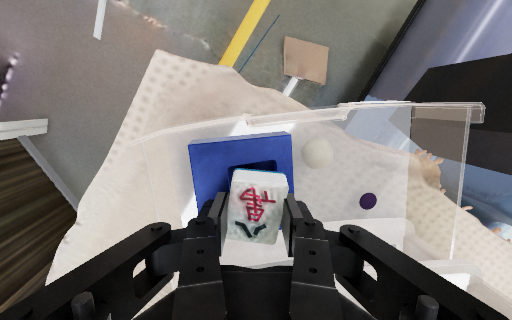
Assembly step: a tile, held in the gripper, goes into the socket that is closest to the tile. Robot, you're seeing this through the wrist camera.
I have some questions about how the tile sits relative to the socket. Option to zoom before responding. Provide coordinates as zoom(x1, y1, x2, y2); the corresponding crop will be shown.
zoom(200, 110, 320, 230)
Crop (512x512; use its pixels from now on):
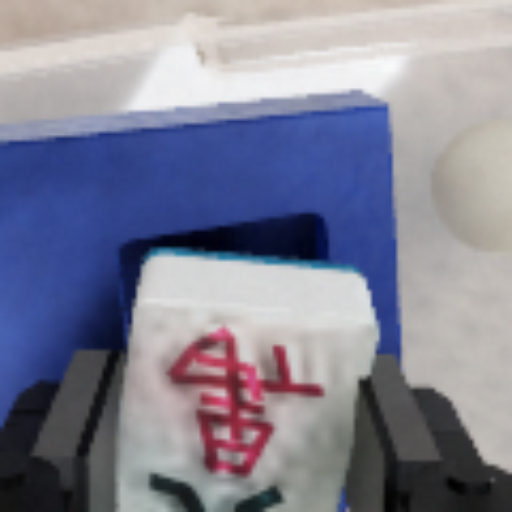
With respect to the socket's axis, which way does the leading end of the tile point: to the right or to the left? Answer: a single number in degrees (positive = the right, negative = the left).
8
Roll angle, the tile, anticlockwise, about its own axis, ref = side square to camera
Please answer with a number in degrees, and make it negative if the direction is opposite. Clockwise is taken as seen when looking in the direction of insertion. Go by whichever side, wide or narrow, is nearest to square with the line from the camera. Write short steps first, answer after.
Across its leading end, its midline runs from [129, 360] to [339, 389]
Square to the camera, that would run from [128, 375] to [341, 375]
So it's rolled about 9° clockwise
So: -9
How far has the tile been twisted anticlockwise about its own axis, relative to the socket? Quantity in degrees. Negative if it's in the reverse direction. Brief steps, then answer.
Across its leading end, its midline runs from [129, 360] to [339, 389]
Matched to the socket, that would run from [129, 382] to [341, 367]
So it's rolled about 13° clockwise
So: -13
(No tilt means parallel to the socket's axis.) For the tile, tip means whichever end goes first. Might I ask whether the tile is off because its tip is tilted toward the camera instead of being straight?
Yes
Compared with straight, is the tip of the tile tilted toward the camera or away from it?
The tip is tilted 7° toward the camera.
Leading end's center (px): [235, 375]
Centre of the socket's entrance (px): [232, 352]
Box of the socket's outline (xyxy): [113, 211, 342, 489]
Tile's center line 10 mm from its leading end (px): [235, 409]
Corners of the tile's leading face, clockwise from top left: [147, 233], [367, 265], [313, 502], [113, 476]
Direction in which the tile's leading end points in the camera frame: [0.00, -0.37, 0.93]
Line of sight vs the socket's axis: 21°
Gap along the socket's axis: 9.0 mm
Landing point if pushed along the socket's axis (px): [229, 354]
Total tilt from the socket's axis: 11°
